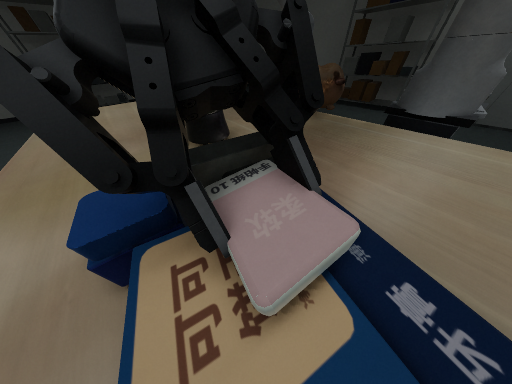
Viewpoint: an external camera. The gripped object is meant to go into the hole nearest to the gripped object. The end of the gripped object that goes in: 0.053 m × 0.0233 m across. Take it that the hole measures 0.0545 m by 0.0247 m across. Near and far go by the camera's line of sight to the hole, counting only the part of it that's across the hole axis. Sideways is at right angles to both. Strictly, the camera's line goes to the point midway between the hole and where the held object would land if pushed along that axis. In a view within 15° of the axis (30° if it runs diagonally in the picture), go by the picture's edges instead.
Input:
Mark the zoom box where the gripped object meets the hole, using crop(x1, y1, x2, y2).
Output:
crop(140, 70, 400, 330)
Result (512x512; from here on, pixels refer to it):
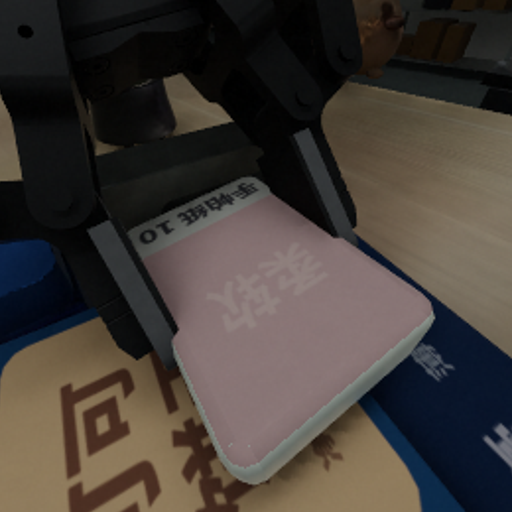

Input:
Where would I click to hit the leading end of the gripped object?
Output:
(195, 220)

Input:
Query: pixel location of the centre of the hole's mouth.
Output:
(227, 208)

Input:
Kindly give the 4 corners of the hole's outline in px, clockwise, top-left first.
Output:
(158, 204), (283, 163), (278, 211), (170, 254)

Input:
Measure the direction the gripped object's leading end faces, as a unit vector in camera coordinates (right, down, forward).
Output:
[-0.50, -0.58, 0.64]

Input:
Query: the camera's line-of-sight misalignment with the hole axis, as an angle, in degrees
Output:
45°

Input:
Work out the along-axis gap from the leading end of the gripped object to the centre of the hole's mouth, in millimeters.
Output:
3 mm

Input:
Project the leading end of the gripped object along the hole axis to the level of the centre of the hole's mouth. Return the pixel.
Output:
(192, 216)

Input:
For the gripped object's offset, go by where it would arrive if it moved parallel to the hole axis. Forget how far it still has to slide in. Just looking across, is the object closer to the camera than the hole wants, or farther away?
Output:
closer

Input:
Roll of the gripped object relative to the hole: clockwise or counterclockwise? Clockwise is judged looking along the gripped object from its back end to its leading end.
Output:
Counterclockwise

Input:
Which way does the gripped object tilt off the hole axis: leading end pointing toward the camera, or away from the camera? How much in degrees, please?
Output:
Toward, 1°

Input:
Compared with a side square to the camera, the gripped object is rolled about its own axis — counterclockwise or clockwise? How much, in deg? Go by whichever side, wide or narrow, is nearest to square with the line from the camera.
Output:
Clockwise, 16°

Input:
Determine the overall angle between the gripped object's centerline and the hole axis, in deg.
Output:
1°
